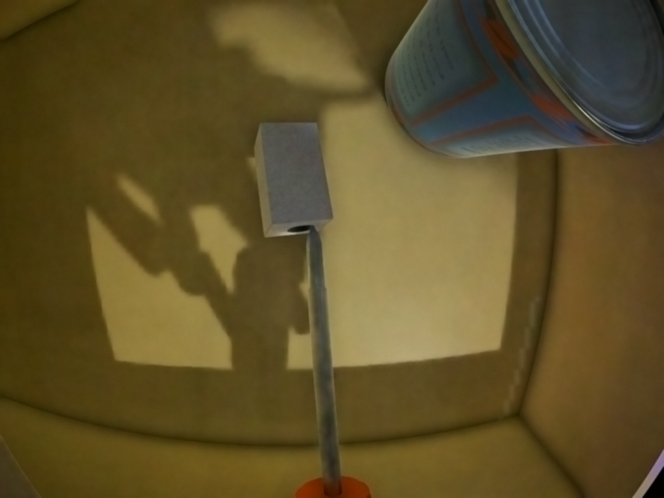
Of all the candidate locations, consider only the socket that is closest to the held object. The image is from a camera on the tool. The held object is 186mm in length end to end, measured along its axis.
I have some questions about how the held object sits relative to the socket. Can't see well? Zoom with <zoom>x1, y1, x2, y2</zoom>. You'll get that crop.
<zoom>270, 190, 390, 310</zoom>
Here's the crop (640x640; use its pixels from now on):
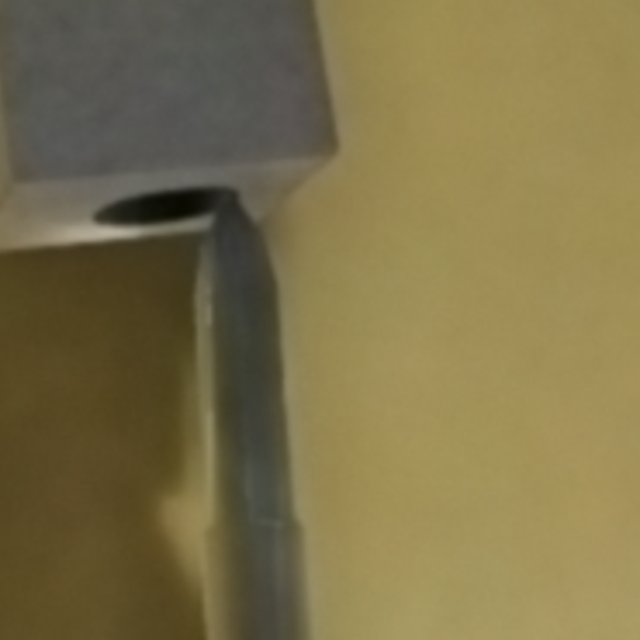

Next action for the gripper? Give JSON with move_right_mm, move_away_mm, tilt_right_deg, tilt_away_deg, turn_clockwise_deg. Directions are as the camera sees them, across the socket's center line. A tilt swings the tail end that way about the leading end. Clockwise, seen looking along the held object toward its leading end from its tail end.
{"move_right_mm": -4.2, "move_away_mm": -0.5, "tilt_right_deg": 5, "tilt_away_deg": 2, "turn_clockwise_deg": 0}

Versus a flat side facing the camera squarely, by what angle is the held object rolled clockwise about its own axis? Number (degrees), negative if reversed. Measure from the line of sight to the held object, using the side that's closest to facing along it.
18

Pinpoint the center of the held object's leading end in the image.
x=230, y=202

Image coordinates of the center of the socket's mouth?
x=166, y=207

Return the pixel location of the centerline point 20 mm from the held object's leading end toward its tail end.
x=250, y=502

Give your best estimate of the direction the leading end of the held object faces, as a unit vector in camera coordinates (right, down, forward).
[-0.07, -0.98, 0.17]

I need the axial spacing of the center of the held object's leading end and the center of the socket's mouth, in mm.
0.2 mm

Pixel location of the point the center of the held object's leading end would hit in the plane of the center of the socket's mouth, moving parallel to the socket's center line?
x=229, y=199

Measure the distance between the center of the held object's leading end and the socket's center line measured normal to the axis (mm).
4.3 mm
